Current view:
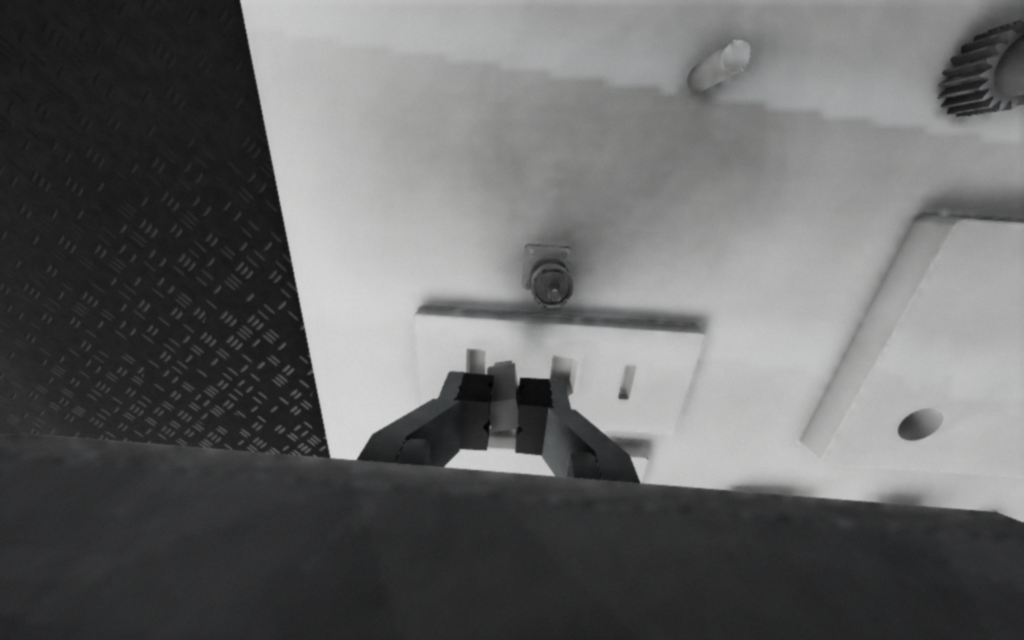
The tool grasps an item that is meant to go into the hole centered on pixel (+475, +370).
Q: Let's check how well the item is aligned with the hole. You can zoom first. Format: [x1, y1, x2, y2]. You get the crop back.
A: [400, 300, 590, 490]
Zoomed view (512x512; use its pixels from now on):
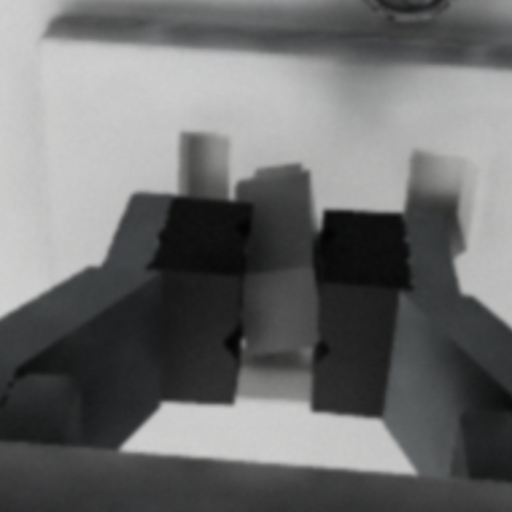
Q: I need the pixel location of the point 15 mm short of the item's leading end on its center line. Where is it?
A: (284, 271)
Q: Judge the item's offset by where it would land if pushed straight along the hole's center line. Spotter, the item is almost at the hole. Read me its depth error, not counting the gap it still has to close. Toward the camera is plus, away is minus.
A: +5.5 mm
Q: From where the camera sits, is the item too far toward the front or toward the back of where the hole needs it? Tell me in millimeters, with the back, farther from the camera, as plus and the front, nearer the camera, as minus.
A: -5.5 mm
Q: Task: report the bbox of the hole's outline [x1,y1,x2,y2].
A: [177, 131, 231, 247]
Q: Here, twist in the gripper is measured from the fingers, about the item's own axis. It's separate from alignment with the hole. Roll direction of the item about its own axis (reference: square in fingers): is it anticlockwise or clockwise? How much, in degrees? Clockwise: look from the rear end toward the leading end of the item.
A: 13 degrees anticlockwise
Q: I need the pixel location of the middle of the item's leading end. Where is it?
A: (288, 227)
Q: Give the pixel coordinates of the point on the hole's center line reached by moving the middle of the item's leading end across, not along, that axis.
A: (190, 246)
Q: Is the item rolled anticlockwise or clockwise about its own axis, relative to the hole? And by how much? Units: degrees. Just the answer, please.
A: 13 degrees anticlockwise
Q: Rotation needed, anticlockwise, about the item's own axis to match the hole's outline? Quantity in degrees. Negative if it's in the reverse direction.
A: -13
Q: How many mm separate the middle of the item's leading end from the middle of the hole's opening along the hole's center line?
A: 14.9 mm
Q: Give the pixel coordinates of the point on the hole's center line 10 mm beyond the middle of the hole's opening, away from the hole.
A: (195, 226)
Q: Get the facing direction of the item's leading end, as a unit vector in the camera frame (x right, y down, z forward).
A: [0.02, -0.16, 0.99]
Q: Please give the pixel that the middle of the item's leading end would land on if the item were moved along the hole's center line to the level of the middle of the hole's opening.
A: (292, 173)
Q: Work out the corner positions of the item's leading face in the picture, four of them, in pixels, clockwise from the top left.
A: (255, 169), (301, 162), (320, 285), (275, 291)
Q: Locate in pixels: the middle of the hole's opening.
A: (203, 191)
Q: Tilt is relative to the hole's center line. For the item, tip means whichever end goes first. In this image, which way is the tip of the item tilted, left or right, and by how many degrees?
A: Right, 2 degrees
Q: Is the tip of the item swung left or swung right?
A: It's swung right.
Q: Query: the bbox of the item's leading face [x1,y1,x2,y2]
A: [255, 162, 320, 291]
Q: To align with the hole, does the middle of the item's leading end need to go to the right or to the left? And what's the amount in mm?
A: 13.2 mm left
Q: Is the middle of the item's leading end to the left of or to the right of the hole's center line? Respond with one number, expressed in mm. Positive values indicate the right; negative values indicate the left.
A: +13.2
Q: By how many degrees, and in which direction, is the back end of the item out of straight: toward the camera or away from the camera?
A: 13°, toward the camera
